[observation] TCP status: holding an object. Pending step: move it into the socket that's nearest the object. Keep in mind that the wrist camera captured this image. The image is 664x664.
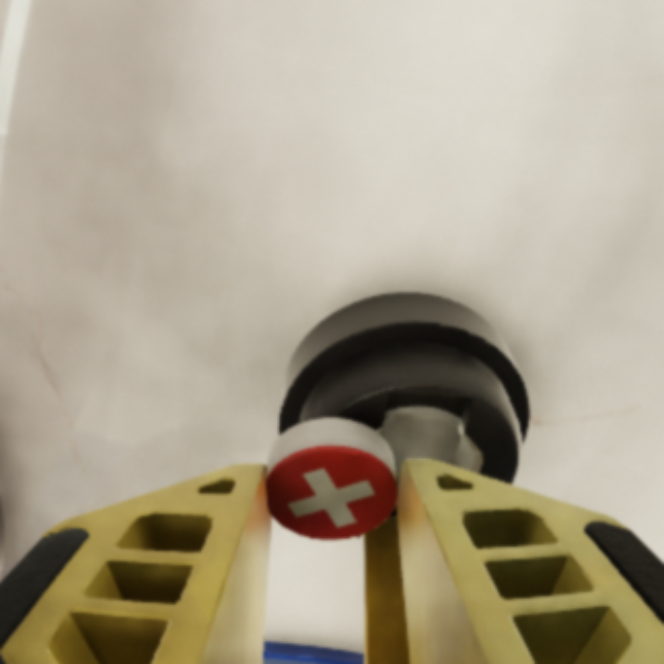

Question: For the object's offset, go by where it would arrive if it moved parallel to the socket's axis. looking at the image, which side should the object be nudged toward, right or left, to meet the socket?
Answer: right
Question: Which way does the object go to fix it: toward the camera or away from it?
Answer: Away from the camera, 7 mm.
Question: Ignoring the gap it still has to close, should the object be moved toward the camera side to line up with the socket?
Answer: No
